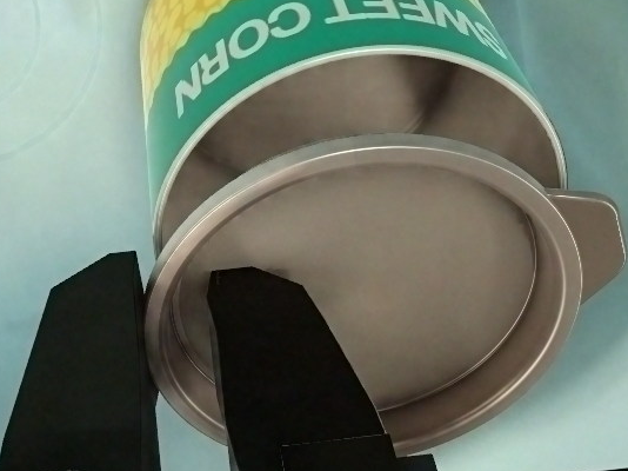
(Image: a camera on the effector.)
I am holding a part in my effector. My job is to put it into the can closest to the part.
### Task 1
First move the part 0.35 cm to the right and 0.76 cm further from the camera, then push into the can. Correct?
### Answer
No. That move goes the wrong way. Move the part 0.35 cm to the right and 0.76 cm nearer to the camera. Then slide it straight in.
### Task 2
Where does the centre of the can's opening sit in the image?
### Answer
(360, 230)
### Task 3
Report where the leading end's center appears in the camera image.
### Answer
(351, 285)
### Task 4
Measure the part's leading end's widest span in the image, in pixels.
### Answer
376
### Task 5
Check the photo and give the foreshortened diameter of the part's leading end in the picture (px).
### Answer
270
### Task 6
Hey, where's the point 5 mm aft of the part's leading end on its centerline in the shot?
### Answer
(357, 309)
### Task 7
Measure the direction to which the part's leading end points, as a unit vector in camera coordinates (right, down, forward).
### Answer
[-0.07, -0.63, 0.78]
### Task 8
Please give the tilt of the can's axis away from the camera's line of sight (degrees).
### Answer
41
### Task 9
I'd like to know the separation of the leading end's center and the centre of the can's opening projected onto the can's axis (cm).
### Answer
0.27
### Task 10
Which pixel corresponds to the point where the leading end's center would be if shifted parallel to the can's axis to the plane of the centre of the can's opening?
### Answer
(347, 273)
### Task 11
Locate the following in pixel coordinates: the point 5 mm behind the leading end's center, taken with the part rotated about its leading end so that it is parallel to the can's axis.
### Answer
(357, 309)
